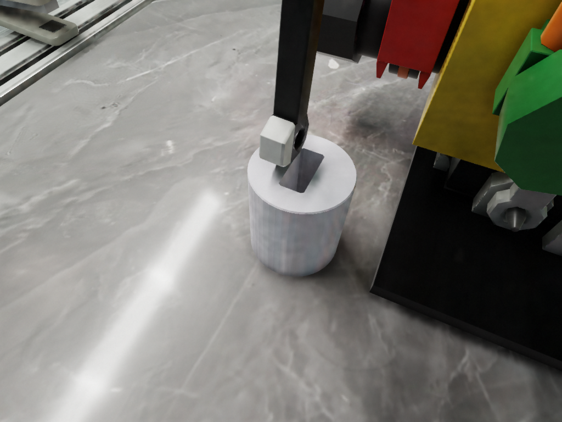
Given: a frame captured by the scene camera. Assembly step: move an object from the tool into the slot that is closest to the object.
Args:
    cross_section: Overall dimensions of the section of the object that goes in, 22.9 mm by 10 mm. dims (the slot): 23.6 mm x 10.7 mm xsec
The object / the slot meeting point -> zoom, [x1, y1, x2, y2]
[130, 0, 440, 310]
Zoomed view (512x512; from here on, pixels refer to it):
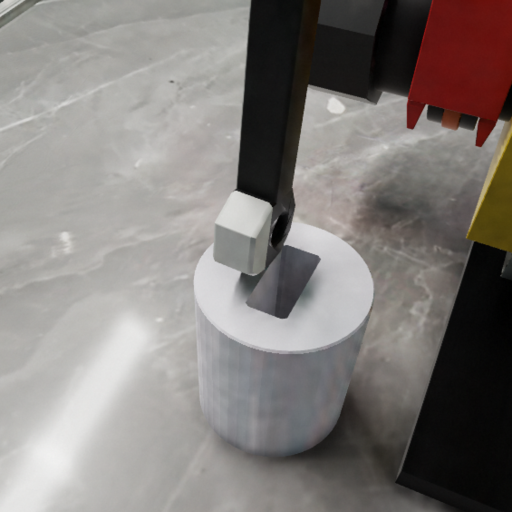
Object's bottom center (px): (252, 257)
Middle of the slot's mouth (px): (284, 280)
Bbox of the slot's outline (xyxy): [243, 243, 322, 320]
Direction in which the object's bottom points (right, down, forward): [-0.08, 0.68, 0.73]
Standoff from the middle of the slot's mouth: 4.2 mm
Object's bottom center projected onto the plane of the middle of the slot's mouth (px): (251, 270)
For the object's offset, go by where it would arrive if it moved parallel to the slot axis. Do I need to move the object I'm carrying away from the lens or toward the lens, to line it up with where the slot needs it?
I need to move it toward the lens.
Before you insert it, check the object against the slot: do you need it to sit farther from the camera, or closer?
Closer
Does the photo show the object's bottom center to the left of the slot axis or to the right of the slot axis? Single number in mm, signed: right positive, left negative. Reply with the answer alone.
-8.2
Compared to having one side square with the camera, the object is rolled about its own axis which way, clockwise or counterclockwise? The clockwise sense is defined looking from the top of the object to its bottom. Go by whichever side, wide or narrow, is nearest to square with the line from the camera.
Clockwise
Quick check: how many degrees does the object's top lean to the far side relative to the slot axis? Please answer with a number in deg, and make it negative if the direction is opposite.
+5.6
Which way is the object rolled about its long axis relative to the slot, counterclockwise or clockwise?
Clockwise
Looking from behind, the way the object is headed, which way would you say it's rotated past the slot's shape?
Clockwise.
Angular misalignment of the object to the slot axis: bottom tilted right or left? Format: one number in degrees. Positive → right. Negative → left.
-2.2
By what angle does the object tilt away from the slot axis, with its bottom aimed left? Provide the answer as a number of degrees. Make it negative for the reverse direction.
+2.2
